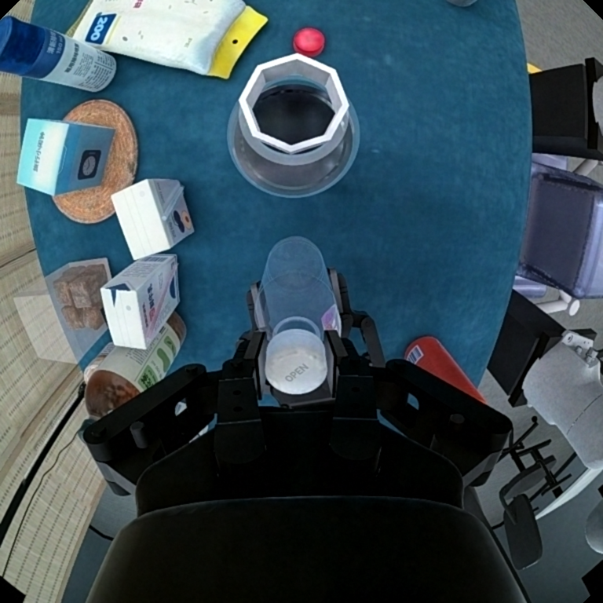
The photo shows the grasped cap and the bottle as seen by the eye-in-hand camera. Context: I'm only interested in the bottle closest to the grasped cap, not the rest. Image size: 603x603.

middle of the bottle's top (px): (296, 338)
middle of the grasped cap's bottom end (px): (295, 353)
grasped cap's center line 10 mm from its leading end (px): (296, 364)
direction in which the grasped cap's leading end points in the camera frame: [-0.02, -0.43, 0.90]
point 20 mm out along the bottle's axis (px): (297, 358)
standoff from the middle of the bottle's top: 19 mm
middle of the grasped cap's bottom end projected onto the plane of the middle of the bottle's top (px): (295, 335)
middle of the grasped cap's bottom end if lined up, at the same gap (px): (297, 357)

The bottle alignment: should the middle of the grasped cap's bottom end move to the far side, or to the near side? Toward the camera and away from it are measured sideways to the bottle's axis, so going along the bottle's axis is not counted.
far side

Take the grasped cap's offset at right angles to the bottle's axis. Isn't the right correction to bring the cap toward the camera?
No

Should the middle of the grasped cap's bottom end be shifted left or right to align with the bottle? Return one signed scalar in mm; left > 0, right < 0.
-1
